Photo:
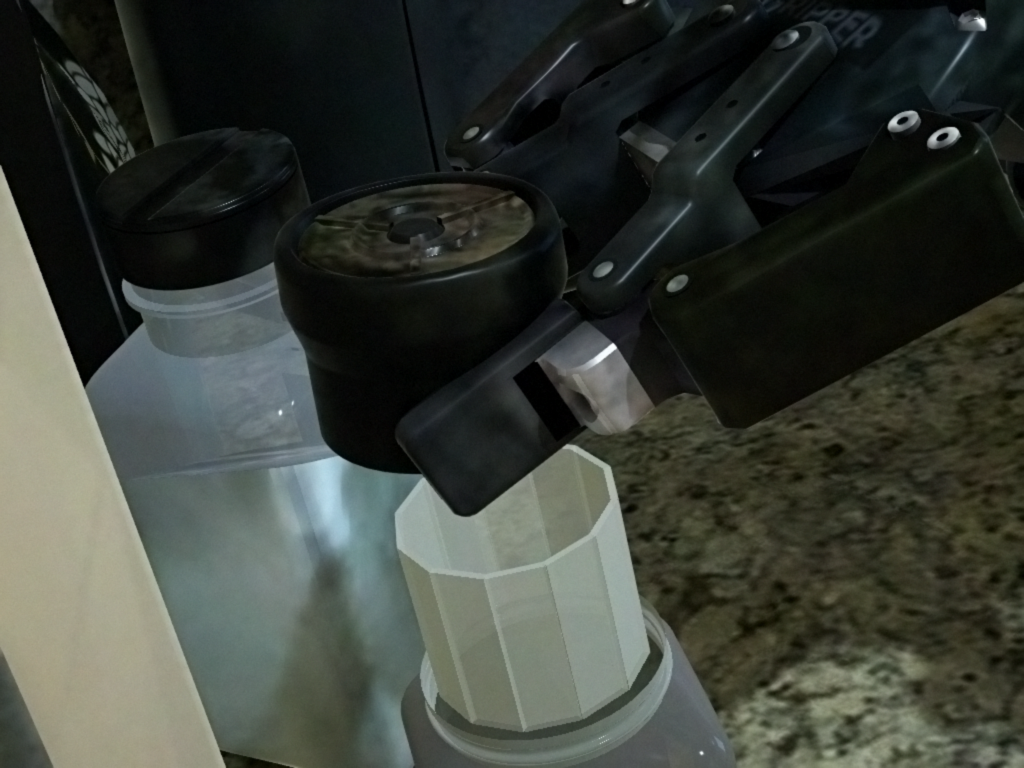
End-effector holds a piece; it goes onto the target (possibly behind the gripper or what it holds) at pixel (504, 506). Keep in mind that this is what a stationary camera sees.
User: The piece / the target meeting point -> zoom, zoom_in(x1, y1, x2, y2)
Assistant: zoom_in(70, 140, 670, 740)
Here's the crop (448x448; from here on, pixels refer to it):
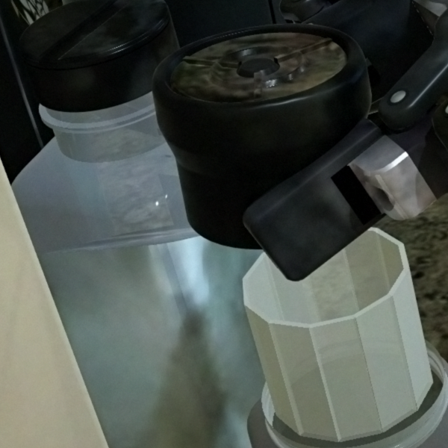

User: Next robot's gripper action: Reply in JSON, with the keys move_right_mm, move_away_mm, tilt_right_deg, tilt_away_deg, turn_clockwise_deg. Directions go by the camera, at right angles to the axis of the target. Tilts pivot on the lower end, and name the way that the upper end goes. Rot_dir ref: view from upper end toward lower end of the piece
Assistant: {"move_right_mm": 6.4, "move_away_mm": -22.0, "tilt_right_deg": -5, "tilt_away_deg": -2, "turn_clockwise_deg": 0}

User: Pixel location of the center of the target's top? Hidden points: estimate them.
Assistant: [324, 273]

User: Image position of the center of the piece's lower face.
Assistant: [279, 202]

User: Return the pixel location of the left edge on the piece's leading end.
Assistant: [186, 218]

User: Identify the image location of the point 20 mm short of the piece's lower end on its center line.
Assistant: [268, 131]

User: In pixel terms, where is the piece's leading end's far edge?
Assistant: [269, 161]

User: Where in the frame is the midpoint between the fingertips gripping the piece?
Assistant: [229, 214]

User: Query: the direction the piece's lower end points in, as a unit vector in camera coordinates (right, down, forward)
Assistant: [0.11, 0.88, 0.47]

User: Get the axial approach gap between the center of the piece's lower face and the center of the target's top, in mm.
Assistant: 9

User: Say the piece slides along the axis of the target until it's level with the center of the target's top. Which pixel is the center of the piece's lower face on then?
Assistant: [287, 232]
